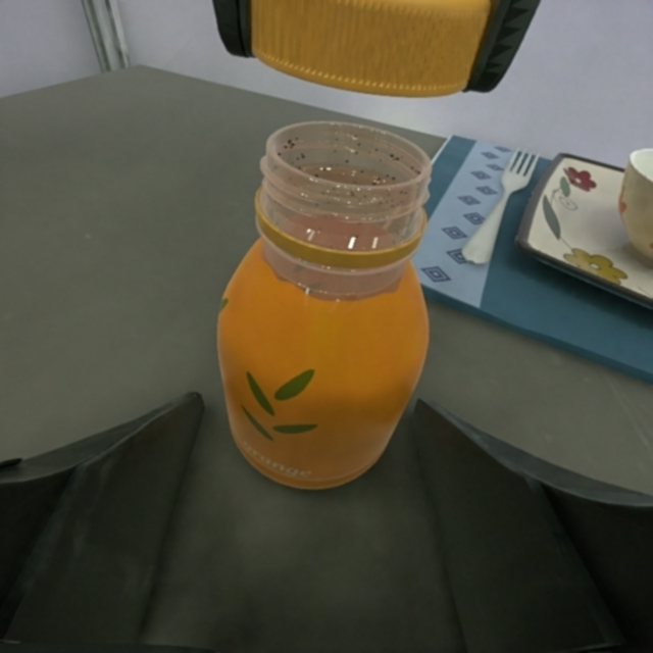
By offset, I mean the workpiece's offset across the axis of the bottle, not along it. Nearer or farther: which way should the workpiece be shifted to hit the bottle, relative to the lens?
Nearer
